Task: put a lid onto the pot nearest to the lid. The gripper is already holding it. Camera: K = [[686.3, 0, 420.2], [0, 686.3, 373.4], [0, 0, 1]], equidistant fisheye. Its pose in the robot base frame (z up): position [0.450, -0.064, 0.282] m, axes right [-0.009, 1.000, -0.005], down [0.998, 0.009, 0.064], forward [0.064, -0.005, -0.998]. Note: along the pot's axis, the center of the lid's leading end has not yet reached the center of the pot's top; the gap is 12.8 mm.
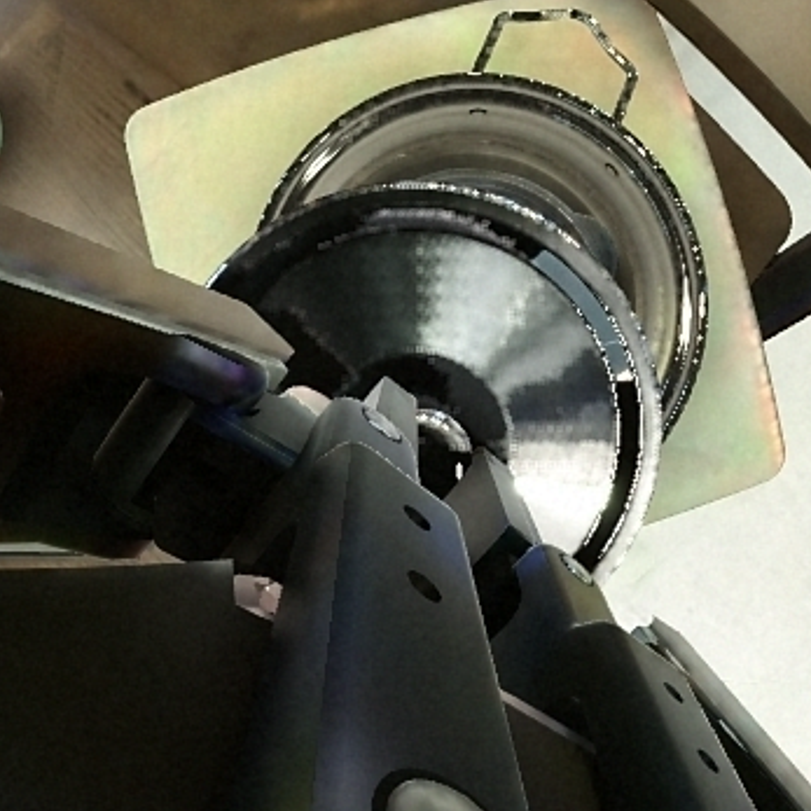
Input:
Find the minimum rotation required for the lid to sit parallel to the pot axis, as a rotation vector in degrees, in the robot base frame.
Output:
[6, -3, 0]
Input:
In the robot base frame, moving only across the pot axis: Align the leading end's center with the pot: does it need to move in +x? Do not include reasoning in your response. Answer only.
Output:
no
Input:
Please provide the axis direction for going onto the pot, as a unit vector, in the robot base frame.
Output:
[0.00, 0.00, -1.00]
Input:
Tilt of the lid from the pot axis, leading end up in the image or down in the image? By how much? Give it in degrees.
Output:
up, 3 degrees
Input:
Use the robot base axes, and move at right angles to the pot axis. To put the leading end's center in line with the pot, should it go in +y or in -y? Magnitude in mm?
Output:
+y, 13.6 mm
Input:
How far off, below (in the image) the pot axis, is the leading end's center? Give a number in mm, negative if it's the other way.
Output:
27.7
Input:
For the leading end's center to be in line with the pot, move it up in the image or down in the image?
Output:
up
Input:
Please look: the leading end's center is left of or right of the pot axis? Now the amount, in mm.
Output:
left, 13.8 mm
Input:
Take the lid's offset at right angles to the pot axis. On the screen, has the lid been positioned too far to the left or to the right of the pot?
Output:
It has been positioned too far to the left.
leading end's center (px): (415, 446)
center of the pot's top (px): (483, 301)
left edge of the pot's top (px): (242, 303)
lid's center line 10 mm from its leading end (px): (420, 458)
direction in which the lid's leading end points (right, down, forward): [-0.09, -0.12, 0.99]
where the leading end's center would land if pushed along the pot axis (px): (415, 435)
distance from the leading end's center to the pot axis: 31.0 mm
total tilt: 7 degrees
